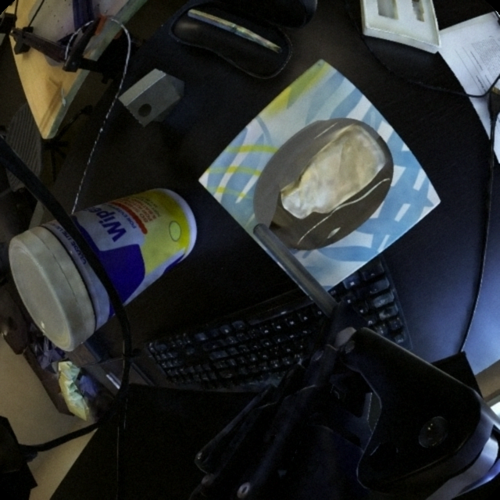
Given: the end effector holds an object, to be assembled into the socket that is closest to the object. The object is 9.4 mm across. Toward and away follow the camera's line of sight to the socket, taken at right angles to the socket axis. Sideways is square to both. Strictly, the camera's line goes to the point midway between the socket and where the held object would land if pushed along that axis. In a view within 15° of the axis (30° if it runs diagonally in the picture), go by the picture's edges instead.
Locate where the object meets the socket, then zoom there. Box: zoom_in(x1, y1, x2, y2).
zoom_in(80, 50, 360, 330)
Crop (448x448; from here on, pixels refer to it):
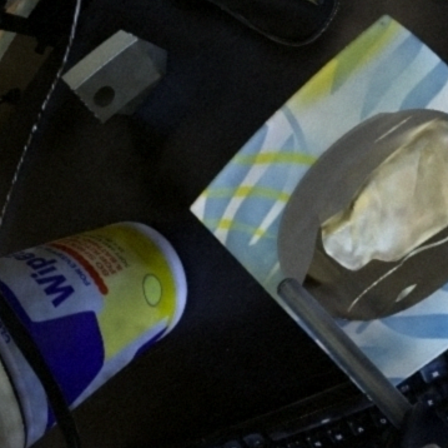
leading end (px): [282, 282]
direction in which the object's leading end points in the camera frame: [-0.62, -0.71, 0.32]
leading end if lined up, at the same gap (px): [285, 276]
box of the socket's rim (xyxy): [93, 86, 114, 107]
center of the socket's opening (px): [104, 96]
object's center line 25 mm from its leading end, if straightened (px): [326, 329]
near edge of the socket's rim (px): [97, 90]
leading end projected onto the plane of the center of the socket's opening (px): [104, 102]
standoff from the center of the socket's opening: 0.1743 m

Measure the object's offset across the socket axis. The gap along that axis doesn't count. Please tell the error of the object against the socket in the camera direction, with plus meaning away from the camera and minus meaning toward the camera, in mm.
+3.3 mm

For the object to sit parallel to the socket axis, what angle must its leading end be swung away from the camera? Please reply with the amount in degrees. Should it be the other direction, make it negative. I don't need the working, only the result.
-2

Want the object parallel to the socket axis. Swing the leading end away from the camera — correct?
no
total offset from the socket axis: 0.0040 m
